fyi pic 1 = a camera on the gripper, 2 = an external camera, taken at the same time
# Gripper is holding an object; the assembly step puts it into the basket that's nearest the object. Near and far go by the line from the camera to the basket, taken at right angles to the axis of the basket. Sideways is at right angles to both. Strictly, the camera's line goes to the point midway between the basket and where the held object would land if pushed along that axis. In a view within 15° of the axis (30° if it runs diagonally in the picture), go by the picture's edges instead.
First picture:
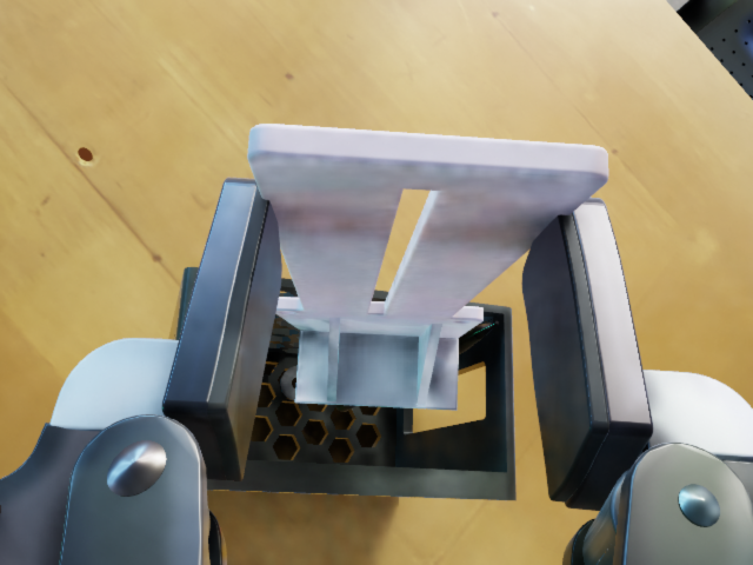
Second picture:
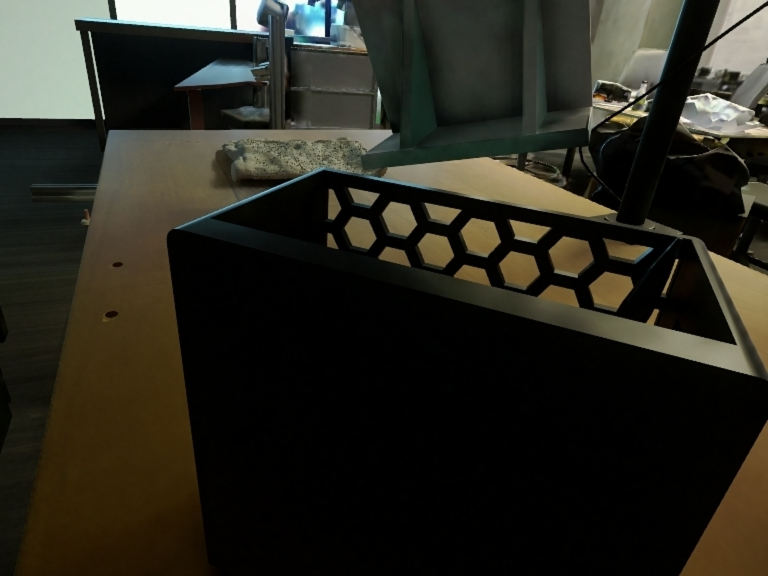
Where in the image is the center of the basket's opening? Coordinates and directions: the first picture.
[358, 377]
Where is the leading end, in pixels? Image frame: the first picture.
[377, 365]
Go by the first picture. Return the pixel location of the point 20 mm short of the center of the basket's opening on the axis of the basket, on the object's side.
[375, 369]
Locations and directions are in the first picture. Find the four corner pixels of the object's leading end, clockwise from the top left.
[301, 320], [457, 328], [455, 410], [295, 402]
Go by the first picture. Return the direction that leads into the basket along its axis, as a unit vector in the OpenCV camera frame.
[-0.31, 0.27, 0.91]
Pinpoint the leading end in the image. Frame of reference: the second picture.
[478, 144]
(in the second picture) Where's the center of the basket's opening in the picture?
[464, 229]
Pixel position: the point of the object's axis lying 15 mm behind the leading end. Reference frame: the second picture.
[471, 84]
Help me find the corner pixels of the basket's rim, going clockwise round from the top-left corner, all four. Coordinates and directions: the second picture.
[208, 218], [323, 170], [691, 239], [738, 346]
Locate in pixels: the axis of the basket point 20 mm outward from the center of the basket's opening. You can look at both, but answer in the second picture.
[475, 158]
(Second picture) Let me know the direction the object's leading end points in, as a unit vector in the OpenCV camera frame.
[0.20, 0.87, 0.44]
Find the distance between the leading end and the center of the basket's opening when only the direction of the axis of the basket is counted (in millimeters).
23.4
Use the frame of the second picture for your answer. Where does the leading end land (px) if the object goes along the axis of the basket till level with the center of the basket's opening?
[464, 228]
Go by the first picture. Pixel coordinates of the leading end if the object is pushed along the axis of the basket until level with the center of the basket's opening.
[358, 375]
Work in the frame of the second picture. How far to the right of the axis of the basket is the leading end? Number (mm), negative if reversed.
0.0
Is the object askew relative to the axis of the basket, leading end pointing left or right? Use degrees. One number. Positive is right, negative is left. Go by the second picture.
16
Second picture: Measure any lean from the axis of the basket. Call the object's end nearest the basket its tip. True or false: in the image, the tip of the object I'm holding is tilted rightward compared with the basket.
True
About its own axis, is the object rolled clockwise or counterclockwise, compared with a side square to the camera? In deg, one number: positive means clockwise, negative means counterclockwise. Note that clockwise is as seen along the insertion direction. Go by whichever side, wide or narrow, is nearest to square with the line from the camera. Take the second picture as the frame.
14
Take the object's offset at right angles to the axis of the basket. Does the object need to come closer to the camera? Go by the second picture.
Yes.
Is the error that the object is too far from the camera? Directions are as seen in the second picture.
Yes
